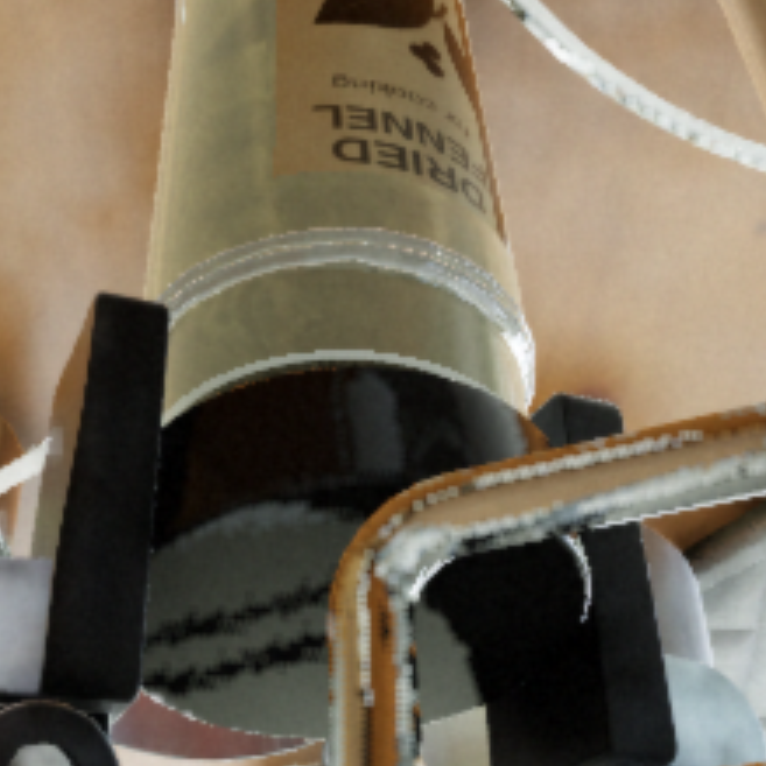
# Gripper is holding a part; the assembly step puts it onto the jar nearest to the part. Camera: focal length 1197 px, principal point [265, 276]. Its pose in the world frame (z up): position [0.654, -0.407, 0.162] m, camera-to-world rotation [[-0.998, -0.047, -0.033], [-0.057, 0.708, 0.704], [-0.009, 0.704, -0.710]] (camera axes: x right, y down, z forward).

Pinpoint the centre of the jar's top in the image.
[336, 481]

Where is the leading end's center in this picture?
[335, 517]

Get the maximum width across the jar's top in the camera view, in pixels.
399

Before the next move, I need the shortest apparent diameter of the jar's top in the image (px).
235

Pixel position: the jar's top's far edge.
[340, 586]

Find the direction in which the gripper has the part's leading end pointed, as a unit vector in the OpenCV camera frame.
[-0.05, -0.69, 0.73]

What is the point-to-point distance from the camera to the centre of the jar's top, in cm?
12.4 cm

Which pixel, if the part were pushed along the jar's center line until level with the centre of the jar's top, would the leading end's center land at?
[334, 482]

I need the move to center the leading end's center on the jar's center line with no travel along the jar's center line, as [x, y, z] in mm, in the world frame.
[-0.2, -0.3, 0.0]

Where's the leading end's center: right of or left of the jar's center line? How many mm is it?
0 mm

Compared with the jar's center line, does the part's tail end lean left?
No

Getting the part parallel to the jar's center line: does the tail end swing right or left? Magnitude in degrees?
4 degrees left

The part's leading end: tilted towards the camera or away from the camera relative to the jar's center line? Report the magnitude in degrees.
1 degree away

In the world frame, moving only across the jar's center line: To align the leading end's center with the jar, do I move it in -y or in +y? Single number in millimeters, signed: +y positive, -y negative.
0

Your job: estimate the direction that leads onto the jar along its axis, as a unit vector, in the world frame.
[0.00, 0.00, -1.00]

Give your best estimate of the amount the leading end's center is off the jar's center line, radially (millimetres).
0
